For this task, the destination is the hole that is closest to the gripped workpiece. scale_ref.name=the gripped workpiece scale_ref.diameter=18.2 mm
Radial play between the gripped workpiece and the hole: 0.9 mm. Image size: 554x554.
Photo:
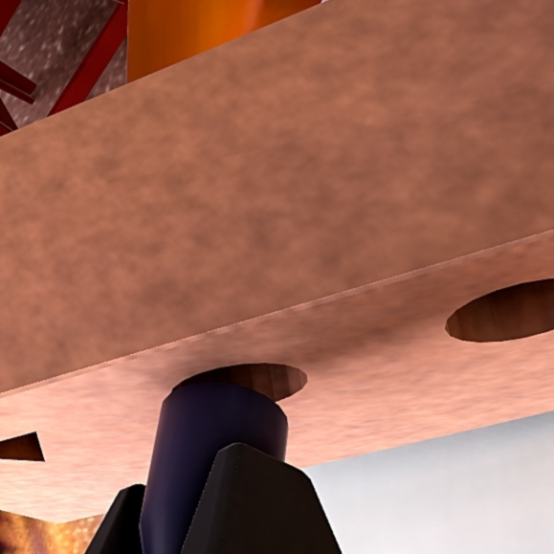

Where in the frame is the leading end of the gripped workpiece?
(223, 420)
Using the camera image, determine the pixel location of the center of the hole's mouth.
(238, 388)
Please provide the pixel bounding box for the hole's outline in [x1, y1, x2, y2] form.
[171, 363, 307, 411]
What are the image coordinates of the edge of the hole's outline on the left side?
(170, 397)
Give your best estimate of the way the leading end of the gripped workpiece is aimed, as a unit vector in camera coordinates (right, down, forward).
[0.15, -0.77, 0.63]
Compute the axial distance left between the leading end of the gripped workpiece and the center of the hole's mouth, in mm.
5.2 mm
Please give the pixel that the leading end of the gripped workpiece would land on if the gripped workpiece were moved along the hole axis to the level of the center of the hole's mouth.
(219, 385)
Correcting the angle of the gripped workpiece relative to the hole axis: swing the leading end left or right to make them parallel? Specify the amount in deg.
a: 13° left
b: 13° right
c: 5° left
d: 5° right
a
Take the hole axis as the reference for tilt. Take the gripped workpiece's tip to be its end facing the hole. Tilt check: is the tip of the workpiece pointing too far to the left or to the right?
right
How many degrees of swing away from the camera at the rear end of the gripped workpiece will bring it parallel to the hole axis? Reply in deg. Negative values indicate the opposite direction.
17
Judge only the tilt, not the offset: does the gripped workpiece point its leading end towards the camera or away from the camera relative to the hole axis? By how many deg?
away, 17°
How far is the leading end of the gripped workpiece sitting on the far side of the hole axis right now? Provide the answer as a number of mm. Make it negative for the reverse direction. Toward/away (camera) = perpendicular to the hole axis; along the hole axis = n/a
-2.4
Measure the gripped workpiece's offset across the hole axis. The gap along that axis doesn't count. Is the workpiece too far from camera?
No
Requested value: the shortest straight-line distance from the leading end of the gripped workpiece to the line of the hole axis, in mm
3.7 mm
